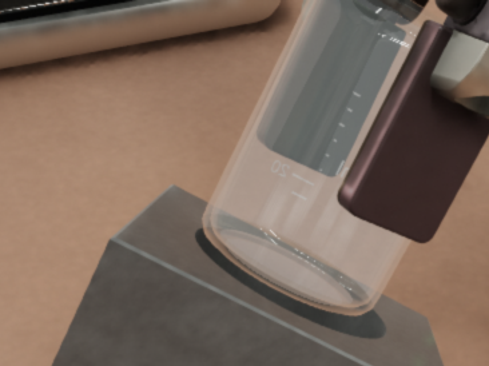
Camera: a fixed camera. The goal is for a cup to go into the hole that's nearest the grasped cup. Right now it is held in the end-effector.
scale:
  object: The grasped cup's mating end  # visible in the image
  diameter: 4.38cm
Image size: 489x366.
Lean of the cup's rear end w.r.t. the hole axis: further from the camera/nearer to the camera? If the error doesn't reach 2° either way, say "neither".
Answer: neither

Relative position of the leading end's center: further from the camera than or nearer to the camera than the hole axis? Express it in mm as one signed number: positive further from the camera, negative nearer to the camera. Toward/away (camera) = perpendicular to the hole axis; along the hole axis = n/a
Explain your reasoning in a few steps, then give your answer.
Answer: Leading end at (283, 273), hole at (294, 281)
Gap along the axis ≈ 0.3 mm
Pushed straight in, it lands at (283, 274)
Its miss has a component of 1.3 px further from the camera
Scale that way ≈ 1.03 px/mm
Offset = 1.3 / 1.03 = 1.3 mm
So: 1.3

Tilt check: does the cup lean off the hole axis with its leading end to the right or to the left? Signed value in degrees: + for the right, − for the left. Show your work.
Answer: Leading end at (283, 273)
50 mm back along its center line: (389, 73)
If it were straight, that would be at (388, 73)
The difference has a component of 1.0 px to the right
At about 4.73 px/mm, that's 1.0 / 4.73 = 0.2 mm
Its rear end leans asin(0.2 / 50) = 0° that way
So: 0
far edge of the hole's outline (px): (304, 260)
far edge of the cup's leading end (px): (292, 257)
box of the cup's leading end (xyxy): [200, 227, 362, 320]
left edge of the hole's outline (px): (197, 229)
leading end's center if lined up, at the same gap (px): (294, 280)
